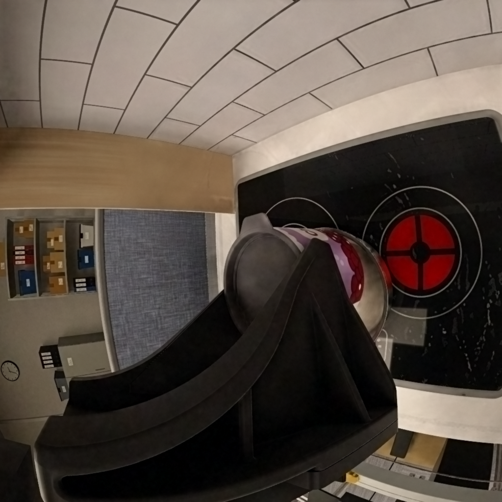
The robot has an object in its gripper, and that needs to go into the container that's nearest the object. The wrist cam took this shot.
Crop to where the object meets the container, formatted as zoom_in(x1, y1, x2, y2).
zoom_in(170, 130, 480, 440)
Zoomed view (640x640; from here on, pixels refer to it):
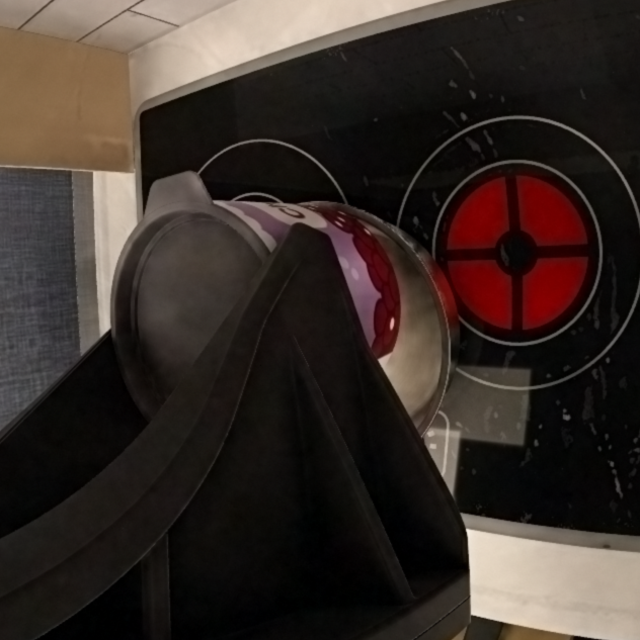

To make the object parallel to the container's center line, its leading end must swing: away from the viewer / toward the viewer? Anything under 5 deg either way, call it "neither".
neither

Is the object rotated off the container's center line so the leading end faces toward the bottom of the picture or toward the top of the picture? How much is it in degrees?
0 deg

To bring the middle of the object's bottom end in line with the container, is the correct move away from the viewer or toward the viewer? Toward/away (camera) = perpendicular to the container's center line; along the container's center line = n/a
away

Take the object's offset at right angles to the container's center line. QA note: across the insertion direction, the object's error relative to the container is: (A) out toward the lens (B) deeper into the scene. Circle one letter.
A

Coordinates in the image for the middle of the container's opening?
[313, 345]

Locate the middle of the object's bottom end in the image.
[310, 304]

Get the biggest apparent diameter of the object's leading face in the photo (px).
197 px

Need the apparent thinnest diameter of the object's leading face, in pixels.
164 px

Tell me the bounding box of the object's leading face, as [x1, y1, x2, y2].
[235, 204, 401, 401]

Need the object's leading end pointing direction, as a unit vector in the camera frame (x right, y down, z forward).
[0.75, -0.04, 0.66]

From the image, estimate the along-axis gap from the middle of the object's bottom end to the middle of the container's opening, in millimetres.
9.9 mm

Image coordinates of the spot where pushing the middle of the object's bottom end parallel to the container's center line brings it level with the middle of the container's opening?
[325, 301]

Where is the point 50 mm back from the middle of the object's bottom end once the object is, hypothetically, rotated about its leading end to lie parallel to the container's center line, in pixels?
[200, 328]
